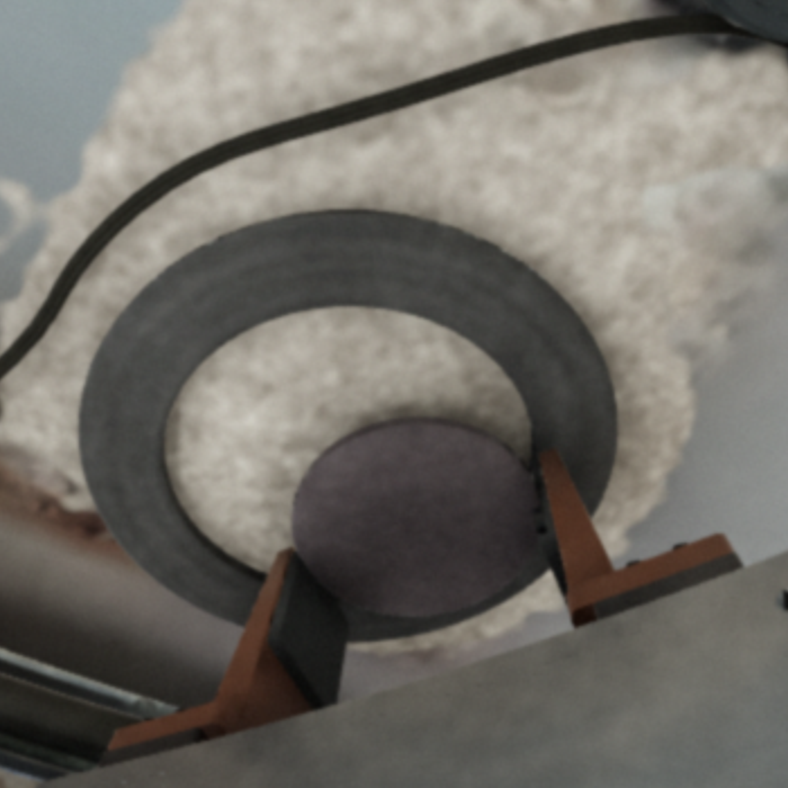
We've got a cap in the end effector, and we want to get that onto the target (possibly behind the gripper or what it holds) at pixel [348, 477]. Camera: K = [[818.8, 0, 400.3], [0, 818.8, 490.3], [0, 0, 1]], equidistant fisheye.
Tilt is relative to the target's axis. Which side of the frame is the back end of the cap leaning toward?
Left
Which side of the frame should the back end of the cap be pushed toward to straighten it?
Right
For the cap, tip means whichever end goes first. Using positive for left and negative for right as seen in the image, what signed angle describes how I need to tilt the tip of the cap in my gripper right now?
1.6°
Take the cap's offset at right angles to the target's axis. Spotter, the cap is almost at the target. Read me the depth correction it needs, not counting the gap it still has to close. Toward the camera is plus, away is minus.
+11 mm
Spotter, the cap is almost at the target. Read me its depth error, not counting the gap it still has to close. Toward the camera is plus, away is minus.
-11 mm
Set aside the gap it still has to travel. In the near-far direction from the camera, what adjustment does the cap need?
Move it nearer the camera.
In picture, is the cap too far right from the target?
Yes
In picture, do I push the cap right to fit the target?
No
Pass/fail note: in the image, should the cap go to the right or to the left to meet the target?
To the left
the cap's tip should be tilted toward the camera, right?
yes
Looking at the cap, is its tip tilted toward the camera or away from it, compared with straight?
away
